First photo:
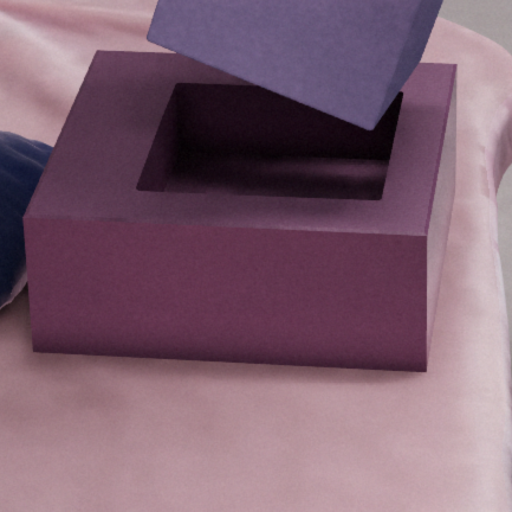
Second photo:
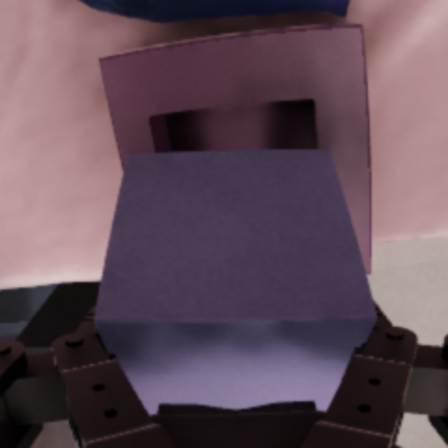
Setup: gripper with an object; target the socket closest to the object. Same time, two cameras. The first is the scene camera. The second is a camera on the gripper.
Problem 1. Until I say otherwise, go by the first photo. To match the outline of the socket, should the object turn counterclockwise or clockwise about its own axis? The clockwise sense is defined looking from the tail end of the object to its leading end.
counterclockwise
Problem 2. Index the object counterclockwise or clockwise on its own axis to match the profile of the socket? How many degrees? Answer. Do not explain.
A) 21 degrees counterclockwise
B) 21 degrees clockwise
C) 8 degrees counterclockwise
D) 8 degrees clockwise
C
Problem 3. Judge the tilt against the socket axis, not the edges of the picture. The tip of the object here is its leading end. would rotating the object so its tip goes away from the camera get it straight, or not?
yes
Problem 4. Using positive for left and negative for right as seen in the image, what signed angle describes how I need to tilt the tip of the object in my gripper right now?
-19°
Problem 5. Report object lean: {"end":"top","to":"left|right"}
{"end":"top","to":"right"}
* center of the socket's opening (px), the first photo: (273, 139)
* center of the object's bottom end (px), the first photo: (286, 52)
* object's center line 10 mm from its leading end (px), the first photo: (297, 22)
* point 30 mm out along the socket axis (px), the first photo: (271, 49)
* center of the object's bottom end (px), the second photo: (230, 222)
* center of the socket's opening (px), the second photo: (239, 184)
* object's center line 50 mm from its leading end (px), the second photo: (233, 330)
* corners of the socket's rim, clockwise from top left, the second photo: (148, 115), (314, 97), (324, 250), (177, 258)
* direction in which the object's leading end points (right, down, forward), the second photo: [-0.01, -0.72, 0.69]
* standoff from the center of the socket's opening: 0.0293 m
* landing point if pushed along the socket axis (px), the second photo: (239, 194)
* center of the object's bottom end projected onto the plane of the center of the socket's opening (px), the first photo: (288, 141)
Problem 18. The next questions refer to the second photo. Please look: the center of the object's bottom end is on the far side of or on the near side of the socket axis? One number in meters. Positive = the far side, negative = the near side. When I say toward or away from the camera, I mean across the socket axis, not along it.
+0.0045
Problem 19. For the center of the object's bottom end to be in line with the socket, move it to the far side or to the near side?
near side
